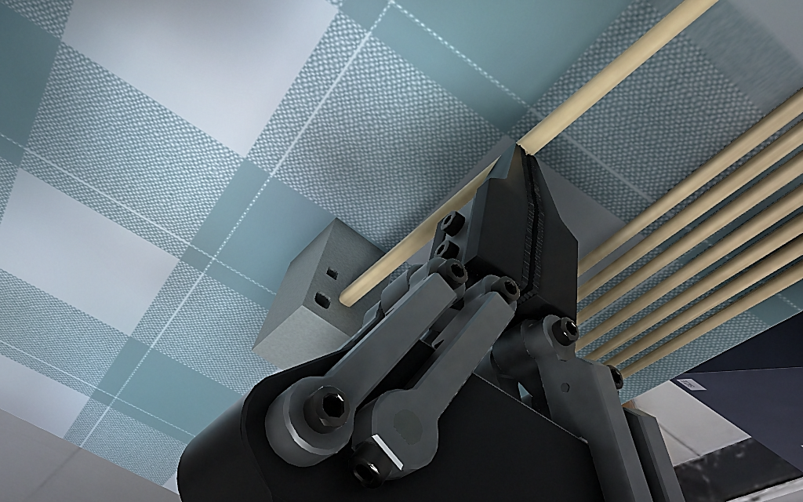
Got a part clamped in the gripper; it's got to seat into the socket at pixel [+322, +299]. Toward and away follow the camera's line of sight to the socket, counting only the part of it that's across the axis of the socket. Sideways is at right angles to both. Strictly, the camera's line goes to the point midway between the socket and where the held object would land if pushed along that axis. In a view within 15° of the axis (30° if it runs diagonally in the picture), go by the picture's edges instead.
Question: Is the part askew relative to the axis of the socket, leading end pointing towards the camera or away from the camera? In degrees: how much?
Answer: Away, 7 degrees
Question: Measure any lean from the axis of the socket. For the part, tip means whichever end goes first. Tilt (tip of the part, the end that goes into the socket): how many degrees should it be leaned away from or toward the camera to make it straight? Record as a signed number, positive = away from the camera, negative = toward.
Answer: -7°
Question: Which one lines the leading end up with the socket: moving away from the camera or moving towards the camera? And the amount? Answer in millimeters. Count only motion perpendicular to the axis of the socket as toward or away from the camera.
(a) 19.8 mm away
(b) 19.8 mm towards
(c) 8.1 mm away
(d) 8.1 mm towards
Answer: d
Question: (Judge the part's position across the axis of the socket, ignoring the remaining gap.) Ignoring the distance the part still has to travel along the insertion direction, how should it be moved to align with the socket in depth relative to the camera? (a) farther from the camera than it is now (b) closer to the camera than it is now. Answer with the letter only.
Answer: b
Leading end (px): (345, 299)
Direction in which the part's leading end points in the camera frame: [-0.57, 0.48, 0.66]
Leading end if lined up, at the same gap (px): (324, 297)
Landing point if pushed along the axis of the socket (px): (343, 301)
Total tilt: 7 degrees
